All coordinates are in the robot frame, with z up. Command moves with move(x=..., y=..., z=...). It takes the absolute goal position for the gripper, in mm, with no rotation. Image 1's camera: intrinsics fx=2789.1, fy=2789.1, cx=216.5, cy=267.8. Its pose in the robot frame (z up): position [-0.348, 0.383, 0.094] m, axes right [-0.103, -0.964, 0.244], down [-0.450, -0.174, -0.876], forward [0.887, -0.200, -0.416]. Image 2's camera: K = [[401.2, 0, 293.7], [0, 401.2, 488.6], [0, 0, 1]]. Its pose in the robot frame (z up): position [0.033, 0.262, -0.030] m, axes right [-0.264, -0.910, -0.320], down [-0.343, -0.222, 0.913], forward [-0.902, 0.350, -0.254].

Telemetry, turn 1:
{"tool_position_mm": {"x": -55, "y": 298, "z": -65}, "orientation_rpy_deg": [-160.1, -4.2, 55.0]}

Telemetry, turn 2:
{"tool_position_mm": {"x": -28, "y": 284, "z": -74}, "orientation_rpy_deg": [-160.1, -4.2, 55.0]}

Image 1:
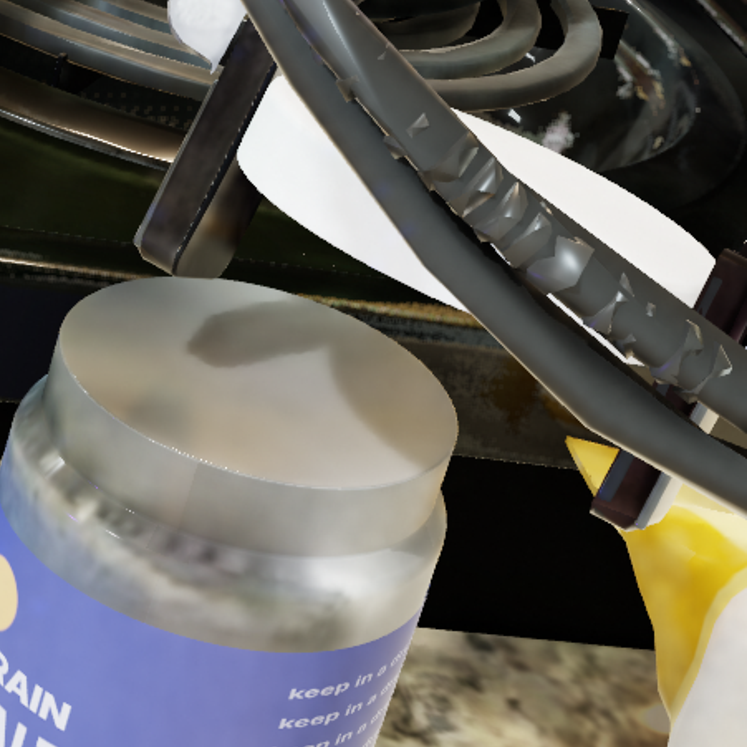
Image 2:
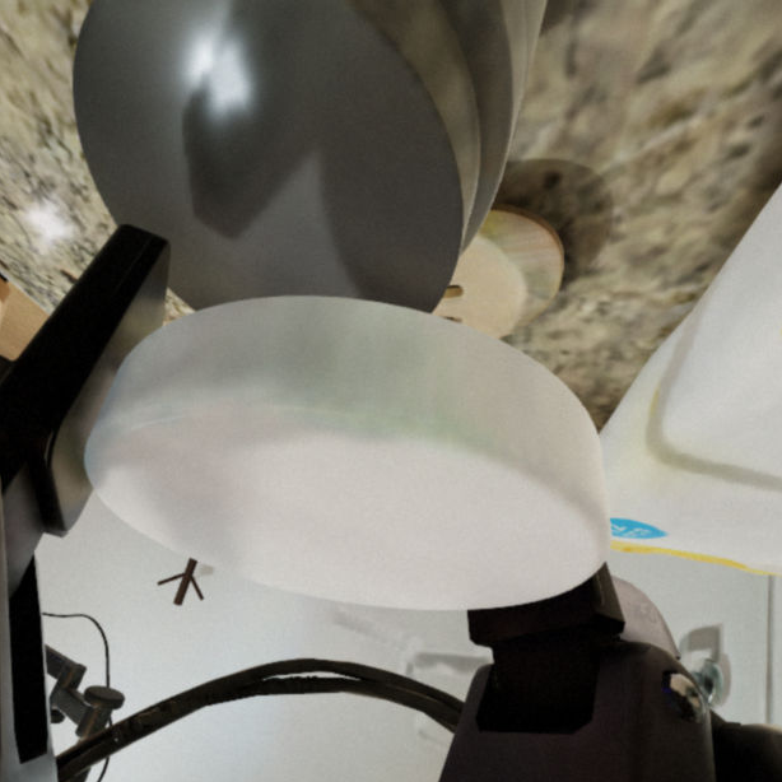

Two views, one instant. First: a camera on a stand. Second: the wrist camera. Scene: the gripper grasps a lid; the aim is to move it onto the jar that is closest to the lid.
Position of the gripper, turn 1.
{"x": -55, "y": 298, "z": -65}
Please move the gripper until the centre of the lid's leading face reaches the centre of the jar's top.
move(x=-13, y=302, z=-105)
